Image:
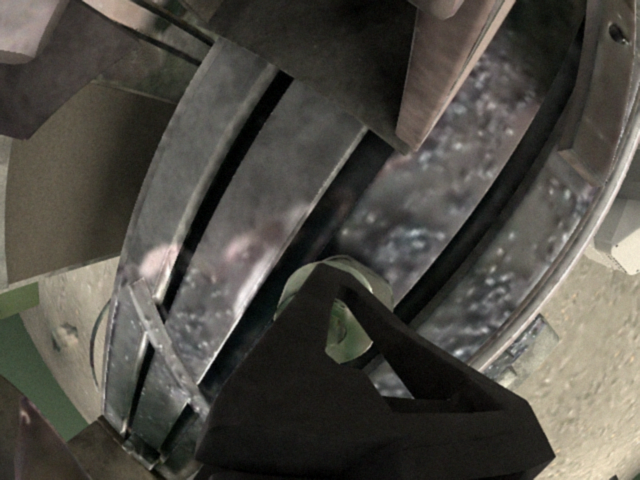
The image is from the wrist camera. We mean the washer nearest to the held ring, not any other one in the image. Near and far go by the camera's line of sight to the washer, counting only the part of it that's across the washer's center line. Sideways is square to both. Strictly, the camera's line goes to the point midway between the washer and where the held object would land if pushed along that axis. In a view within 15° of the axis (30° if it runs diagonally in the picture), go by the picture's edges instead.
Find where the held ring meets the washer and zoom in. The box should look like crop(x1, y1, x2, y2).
crop(240, 160, 450, 370)
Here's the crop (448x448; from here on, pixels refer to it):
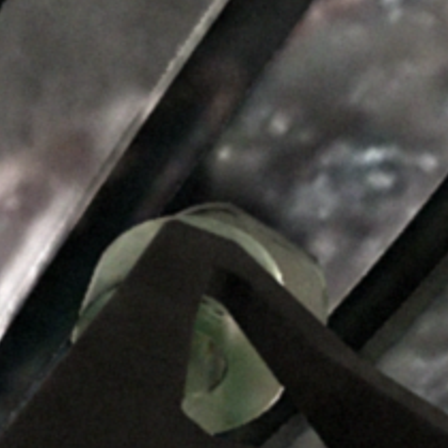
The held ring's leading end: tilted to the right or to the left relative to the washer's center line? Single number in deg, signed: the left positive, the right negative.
+14
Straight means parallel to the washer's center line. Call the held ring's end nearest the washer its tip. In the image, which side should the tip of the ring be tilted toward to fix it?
Right
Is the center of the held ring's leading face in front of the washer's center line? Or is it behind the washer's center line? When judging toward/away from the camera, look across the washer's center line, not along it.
in front
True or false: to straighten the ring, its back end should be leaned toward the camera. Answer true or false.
true
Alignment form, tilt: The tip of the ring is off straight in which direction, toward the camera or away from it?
The tip is off straight by 8° toward the camera.
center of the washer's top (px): (223, 308)
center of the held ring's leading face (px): (187, 299)
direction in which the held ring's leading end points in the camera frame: [0.09, -0.40, 0.91]
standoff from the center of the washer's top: 8.5 mm
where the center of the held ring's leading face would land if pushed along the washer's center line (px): (196, 285)
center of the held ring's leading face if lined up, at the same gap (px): (216, 324)
